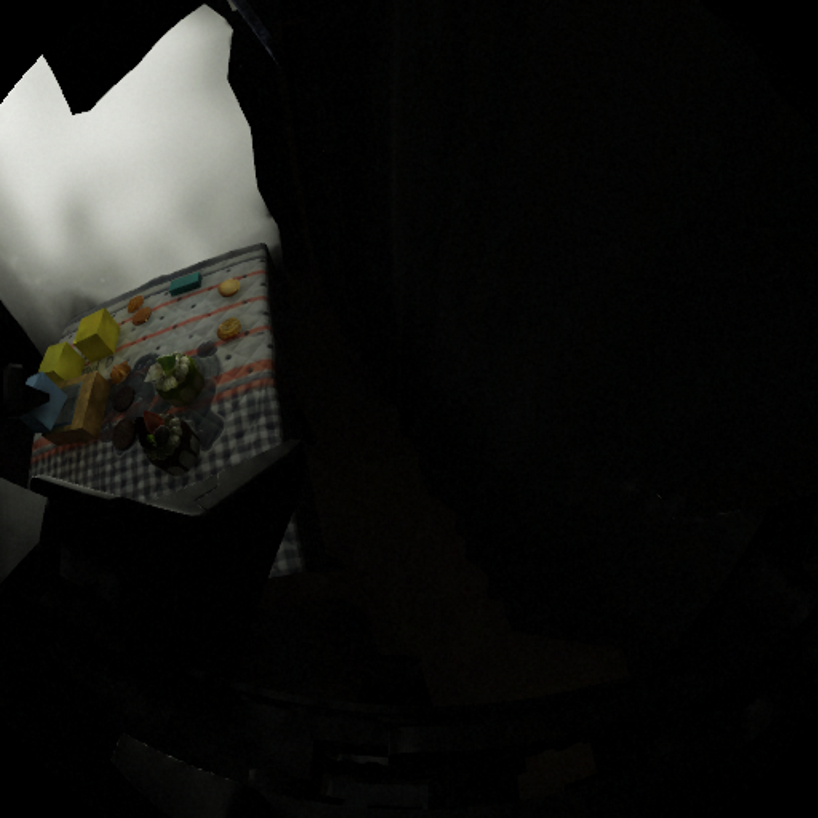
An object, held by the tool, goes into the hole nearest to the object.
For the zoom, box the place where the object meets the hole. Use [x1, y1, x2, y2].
[0, 330, 160, 490]
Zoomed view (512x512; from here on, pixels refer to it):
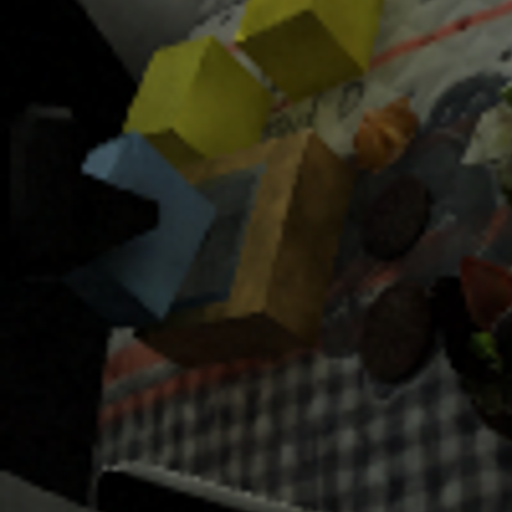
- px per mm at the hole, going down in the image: 2.0

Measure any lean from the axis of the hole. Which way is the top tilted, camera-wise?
Away from the camera.

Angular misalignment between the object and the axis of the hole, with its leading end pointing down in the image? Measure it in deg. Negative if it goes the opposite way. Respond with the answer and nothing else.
+5

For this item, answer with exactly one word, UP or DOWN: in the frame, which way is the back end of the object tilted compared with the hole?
UP
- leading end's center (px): (165, 271)

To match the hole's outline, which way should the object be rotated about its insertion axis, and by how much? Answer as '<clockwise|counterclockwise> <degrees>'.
counterclockwise 7

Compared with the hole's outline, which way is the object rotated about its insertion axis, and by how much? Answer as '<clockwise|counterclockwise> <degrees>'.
clockwise 7
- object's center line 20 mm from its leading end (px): (137, 246)
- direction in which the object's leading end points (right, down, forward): [0.14, 0.58, 0.80]
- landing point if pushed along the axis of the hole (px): (185, 286)
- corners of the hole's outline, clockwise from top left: (185, 194), (256, 174), (225, 289), (154, 305)
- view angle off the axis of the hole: 58°

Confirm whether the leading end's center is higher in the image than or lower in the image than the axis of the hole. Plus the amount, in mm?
Hard to tell from this view: probably between 15.0 mm lower and 27.0 mm lower. A closer look or another angle would help.
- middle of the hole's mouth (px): (203, 239)
